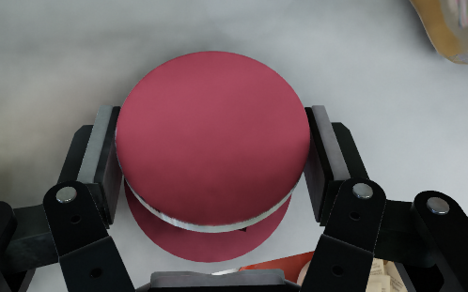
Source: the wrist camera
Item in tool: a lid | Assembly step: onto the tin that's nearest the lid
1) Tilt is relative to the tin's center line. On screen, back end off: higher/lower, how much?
Higher, 21°
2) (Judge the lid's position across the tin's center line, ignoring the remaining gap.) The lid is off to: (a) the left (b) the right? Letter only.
a
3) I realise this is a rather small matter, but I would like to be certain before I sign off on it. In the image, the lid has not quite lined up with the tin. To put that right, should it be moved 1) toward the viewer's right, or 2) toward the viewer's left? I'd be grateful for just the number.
1
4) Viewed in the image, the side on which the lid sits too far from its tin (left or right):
Left
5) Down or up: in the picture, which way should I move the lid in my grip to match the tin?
down
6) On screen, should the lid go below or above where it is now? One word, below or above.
below
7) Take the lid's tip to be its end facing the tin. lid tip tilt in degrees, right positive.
6
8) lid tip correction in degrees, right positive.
-6
